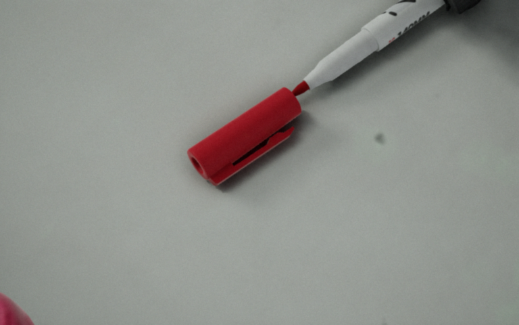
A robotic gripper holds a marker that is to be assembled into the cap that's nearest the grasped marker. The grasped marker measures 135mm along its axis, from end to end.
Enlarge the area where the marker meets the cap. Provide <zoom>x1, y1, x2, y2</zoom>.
<zoom>240, 20, 360, 140</zoom>
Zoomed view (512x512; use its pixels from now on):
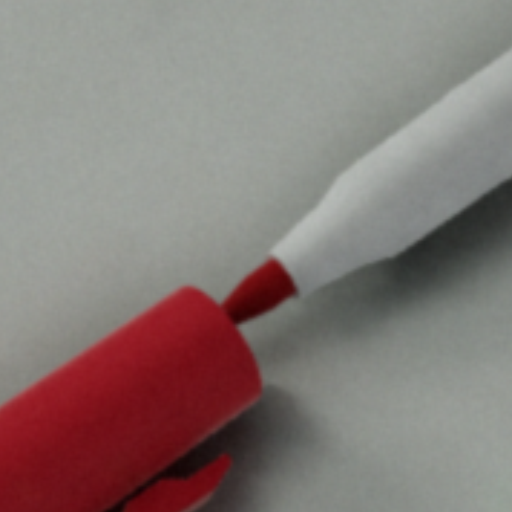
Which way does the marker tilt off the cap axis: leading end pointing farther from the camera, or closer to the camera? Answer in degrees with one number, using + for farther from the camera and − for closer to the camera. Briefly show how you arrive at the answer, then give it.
Leading end at [218, 322]
20 mm back along its center line: [410, 184]
If it were straight, that would be at [410, 190]
The difference has a component of 3.7 px closer to the camera
At about 4.59 px/mm, that's 3.7 / 4.59 = 0.8 mm
Its back end leans asin(0.8 / 20) = 2° that way, so its leading end points farther from the camera
So: 2
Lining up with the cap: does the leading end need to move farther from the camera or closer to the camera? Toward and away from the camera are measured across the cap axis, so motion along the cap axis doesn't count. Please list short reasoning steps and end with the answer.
Leading end at [218, 322], cap at [221, 341]
Gap along the axis ≈ 1.5 mm
Pushed straight in, it lands at [203, 332]
Its miss has a component of 10.1 px farther from the camera
Scale that way ≈ 4.02 px/mm
Offset = 10.1 / 4.02 = 2.5 mm
So: closer
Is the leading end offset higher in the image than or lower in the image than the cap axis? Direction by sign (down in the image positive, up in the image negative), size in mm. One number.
-1.4
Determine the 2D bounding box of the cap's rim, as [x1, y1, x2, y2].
[185, 292, 258, 391]
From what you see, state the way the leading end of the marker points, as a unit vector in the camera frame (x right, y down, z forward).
[-0.79, 0.57, -0.23]
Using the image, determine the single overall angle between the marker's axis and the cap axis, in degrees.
3 deg
